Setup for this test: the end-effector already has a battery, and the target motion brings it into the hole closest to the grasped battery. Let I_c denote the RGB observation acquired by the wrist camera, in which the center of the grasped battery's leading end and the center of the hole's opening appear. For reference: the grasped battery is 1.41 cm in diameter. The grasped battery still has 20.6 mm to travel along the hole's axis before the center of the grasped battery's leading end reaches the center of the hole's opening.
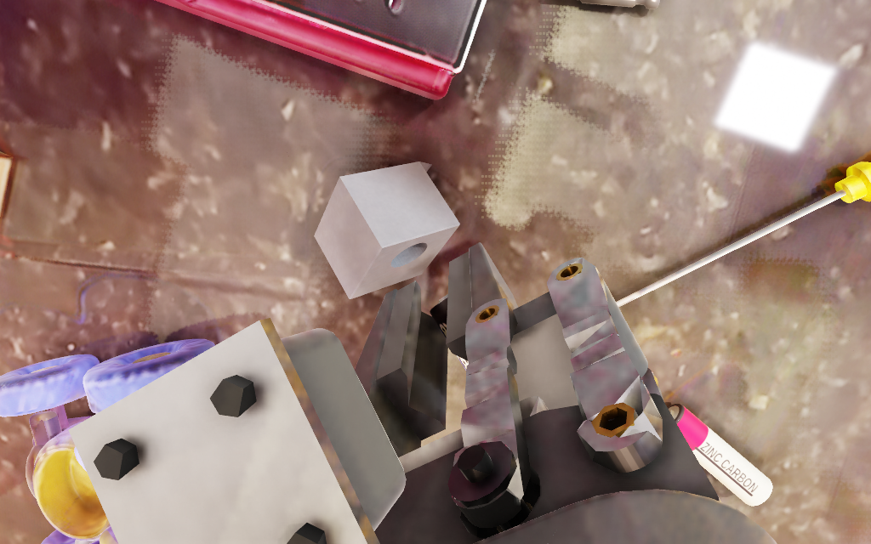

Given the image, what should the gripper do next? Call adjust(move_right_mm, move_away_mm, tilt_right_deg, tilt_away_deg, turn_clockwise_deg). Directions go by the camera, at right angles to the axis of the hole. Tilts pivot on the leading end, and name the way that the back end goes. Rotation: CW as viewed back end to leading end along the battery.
adjust(-2.8, 3.8, -1, -7, 0)
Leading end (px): [444, 297]
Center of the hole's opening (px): [409, 255]
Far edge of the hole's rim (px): [412, 260]
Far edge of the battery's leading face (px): [445, 298]
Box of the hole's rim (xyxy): [390, 242, 427, 267]
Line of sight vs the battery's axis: 84°
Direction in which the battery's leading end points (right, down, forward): [-0.53, -0.83, 0.15]
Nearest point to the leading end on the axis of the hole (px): [438, 303]
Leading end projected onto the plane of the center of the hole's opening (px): [414, 248]
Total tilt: 8°
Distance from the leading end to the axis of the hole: 5 mm
